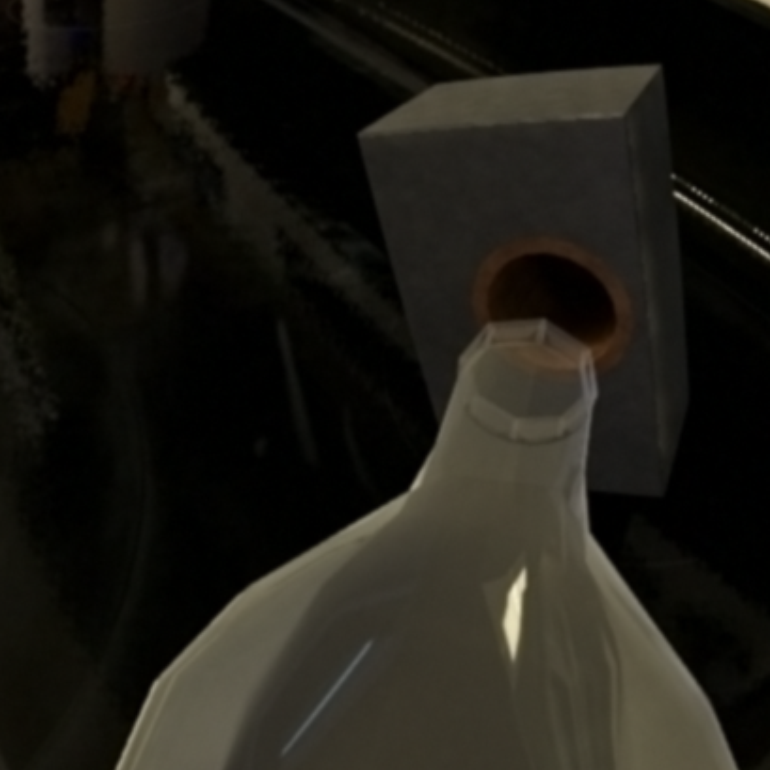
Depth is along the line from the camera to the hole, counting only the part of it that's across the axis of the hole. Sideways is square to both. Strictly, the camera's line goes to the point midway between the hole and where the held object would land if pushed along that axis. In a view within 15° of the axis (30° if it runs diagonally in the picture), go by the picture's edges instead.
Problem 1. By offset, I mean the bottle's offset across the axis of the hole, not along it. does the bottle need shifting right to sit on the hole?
no

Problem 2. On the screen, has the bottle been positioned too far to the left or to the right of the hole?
It has been positioned too far to the right.

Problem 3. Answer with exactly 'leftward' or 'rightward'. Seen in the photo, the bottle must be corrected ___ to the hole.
leftward

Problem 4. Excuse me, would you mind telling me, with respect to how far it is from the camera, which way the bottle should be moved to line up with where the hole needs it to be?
Farther from the camera

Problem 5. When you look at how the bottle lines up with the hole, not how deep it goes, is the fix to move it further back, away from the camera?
Yes

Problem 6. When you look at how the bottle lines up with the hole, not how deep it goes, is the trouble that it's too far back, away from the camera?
No

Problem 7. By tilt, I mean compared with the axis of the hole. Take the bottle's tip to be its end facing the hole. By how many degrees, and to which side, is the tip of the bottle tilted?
10° to the left

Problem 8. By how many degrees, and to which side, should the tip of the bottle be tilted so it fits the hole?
10° to the right
